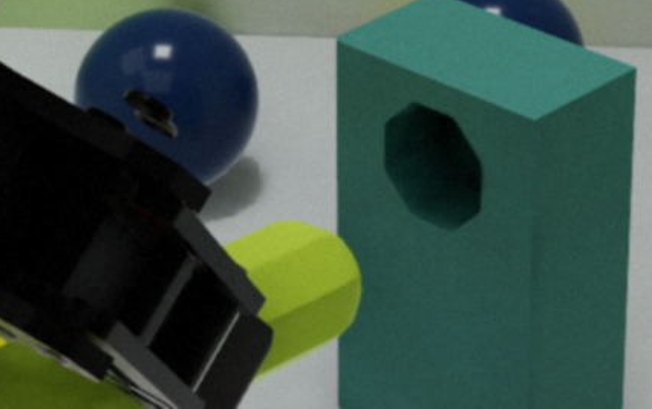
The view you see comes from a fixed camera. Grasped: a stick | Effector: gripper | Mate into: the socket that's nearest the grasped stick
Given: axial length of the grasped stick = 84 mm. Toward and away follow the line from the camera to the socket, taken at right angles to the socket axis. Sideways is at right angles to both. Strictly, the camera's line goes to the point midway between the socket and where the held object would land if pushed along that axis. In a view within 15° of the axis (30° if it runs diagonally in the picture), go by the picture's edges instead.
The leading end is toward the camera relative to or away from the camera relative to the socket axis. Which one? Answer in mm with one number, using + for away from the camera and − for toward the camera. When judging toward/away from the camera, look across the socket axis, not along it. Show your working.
Leading end at (327, 272), socket at (432, 167)
Gap along the axis ≈ 28.1 mm
Pushed straight in, it lands at (454, 204)
Its miss has a component of 2.3 px toward the camera
Scale that way ≈ 4.38 px/mm
Offset = 2.3 / 4.38 = 0.5 mm
=> -0.5
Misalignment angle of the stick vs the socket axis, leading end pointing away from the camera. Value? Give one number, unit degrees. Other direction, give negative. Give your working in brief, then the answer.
Leading end at (327, 272)
50 mm back along its center line: (81, 389)
If it were straight, that would be at (73, 407)
The difference has a component of 15.0 px toward the camera
At about 4.17 px/mm, that's 15.0 / 4.17 = 3.6 mm
Its back end leans asin(3.6 / 50) = 4° that way, so its leading end points away from the camera
=> 4
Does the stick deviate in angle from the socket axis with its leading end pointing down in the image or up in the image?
down
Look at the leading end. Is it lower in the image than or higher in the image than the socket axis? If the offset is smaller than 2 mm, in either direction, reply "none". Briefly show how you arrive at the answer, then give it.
Leading end at (327, 272), socket at (432, 167)
Gap along the axis ≈ 28.1 mm
Pushed straight in, it lands at (454, 204)
Its miss has a component of 43.5 px down in the image
Scale that way ≈ 6.61 px/mm
Offset = 43.5 / 6.61 = 6.6 mm
=> lower
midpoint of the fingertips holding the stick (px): (163, 353)
